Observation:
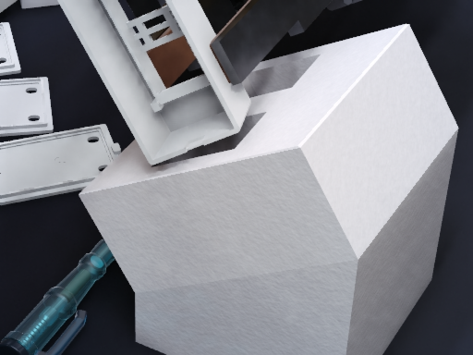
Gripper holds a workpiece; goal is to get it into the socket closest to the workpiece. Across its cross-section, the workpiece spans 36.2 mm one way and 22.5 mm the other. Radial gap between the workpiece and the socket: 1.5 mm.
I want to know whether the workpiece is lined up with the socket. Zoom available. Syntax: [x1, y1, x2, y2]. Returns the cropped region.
[70, 0, 330, 260]
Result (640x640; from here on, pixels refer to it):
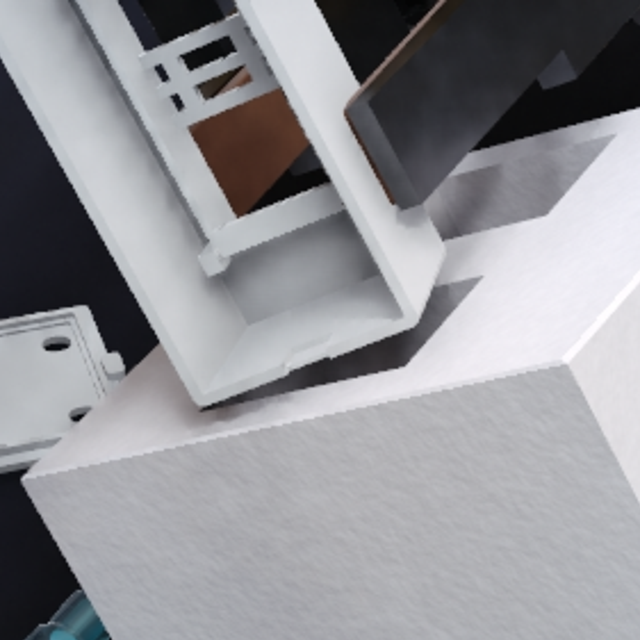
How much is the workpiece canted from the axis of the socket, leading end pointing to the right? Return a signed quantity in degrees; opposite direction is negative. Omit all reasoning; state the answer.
0
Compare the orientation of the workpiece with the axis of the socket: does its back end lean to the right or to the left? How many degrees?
0°
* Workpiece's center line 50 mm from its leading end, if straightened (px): (162, 21)
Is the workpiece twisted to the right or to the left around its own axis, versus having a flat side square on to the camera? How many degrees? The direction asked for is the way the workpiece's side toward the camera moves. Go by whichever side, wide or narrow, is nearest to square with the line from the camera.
Left, 25°
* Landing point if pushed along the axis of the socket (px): (341, 355)
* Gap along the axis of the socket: 3.9 mm
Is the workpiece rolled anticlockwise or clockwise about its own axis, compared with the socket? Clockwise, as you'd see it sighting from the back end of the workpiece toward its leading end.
Anticlockwise
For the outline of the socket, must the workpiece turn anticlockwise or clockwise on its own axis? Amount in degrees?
Clockwise, 18°
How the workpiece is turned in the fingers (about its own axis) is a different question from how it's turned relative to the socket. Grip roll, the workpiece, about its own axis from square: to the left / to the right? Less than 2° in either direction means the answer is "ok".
Right
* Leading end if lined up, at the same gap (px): (331, 320)
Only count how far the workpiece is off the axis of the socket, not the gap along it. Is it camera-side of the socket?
Yes.
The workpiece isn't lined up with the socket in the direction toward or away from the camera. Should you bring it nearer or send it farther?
Farther
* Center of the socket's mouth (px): (344, 343)
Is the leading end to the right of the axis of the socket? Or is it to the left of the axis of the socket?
Left
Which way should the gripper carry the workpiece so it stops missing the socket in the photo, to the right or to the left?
It should carry it to the right.
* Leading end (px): (329, 331)
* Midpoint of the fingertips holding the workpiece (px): (260, 197)
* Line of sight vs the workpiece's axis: 74°
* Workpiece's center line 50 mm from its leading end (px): (160, 21)
